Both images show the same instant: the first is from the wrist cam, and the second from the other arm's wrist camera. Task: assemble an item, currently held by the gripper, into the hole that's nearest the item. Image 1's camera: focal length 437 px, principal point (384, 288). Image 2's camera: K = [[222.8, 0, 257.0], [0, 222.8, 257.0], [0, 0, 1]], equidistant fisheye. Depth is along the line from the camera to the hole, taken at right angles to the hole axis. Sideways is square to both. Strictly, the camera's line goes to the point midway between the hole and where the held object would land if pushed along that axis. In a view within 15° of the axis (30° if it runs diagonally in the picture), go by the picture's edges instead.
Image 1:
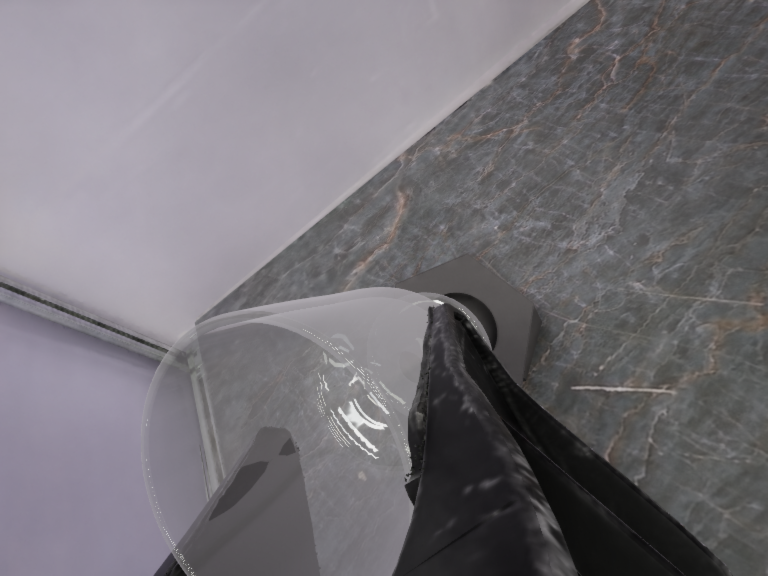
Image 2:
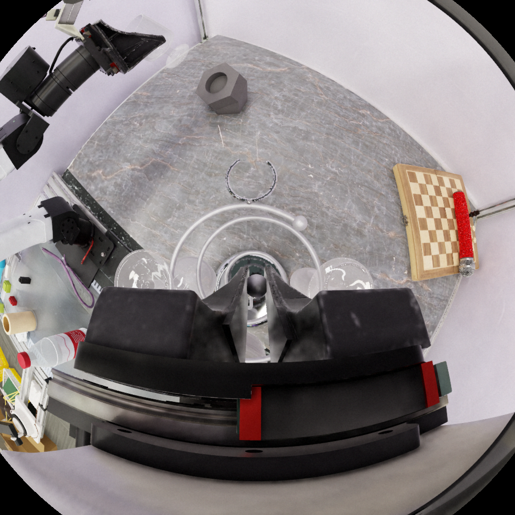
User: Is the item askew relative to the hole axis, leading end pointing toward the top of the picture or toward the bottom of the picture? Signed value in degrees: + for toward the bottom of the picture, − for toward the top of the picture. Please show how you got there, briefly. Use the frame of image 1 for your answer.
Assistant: Leading end at (428, 356)
50 mm back along its center line: (383, 389)
If it were straight, that would be at (399, 380)
The difference has a component of 10.4 px toward the bottom of the picture
At about 3.02 px/mm, that's 10.4 / 3.02 = 3.4 mm
Its back end leans asin(3.4 / 50) = 4° that way, so its leading end points toward the top of the picture
Answer: -4
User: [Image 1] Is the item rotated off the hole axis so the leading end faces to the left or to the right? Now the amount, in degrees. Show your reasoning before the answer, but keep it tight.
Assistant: Leading end at (428, 356)
50 mm back along its center line: (383, 389)
If it were straight, that would be at (399, 380)
The difference has a component of 16.6 px to the left
At about 2.92 px/mm, that's 16.6 / 2.92 = 5.7 mm
Its back end leans asin(5.7 / 50) = 7° that way, so its leading end points to the right
Answer: right, 7°
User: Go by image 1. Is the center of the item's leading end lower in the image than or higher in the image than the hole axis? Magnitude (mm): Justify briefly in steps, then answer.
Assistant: Leading end at (428, 356), hole at (456, 332)
Gap along the axis ≈ 141.9 mm
Pushed straight in, it lands at (463, 327)
Its miss has a component of 5.4 px toward the top of the picture
Scale that way ≈ 1.33 px/mm
Offset = 5.4 / 1.33 = 4.1 mm
Answer: higher, 4.1 mm
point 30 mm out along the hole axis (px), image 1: (450, 336)
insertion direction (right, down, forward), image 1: [0.28, 0.00, 0.96]
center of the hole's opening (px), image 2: (216, 82)
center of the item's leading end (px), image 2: (178, 56)
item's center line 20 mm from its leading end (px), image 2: (170, 51)
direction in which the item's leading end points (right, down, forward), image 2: [0.46, -0.15, 0.88]
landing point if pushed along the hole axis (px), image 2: (217, 83)
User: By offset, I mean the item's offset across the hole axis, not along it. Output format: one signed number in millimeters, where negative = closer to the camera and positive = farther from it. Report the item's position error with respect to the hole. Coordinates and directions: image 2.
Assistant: -6.6
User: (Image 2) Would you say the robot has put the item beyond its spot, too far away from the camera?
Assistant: No
